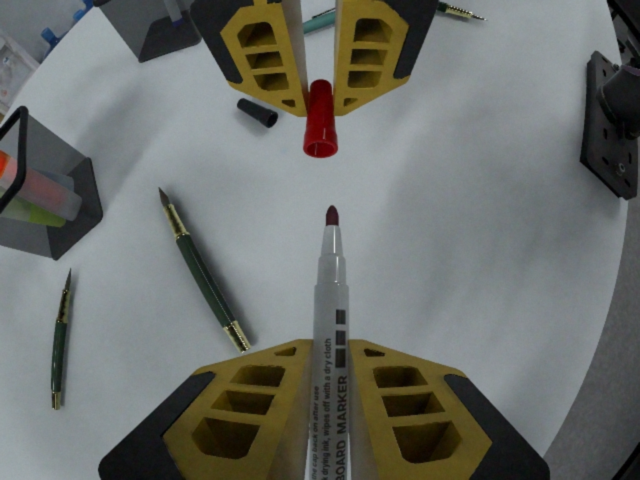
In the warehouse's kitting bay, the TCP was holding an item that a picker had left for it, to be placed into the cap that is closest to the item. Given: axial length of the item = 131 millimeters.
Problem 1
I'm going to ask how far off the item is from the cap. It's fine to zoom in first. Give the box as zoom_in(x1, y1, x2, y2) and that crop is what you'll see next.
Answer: zoom_in(230, 120, 410, 300)
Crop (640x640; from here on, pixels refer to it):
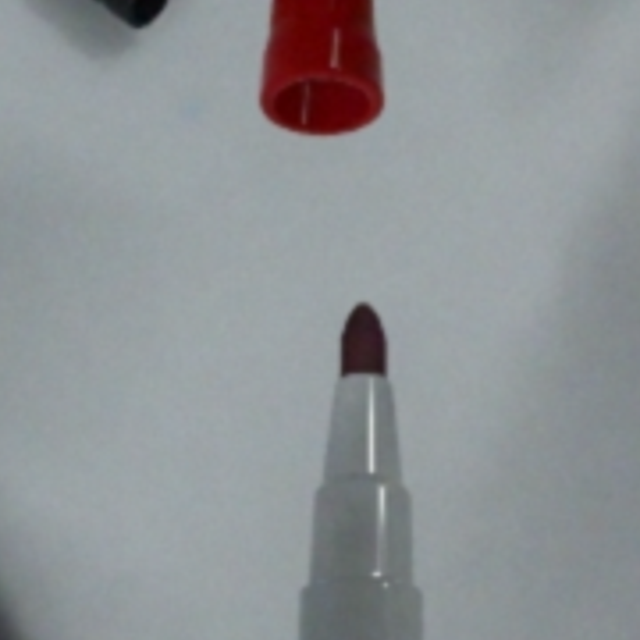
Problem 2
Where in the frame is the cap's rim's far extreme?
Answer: (322, 129)
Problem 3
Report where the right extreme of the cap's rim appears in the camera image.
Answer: (369, 106)
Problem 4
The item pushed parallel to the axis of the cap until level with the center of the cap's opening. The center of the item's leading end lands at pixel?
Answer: (362, 96)
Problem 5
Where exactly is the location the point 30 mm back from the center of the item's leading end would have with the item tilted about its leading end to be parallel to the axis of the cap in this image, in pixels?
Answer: (363, 606)
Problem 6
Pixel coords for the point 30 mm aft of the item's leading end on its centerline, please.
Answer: (361, 601)
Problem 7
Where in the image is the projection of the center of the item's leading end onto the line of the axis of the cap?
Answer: (319, 311)
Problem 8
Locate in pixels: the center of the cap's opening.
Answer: (321, 105)
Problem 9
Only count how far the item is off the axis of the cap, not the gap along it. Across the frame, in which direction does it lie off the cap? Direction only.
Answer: right
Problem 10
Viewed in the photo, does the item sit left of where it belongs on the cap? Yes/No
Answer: No
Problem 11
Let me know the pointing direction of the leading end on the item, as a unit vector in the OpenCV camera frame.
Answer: [0.02, -0.94, 0.35]
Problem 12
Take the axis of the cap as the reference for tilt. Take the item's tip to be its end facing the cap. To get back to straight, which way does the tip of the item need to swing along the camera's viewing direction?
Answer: Toward the camera
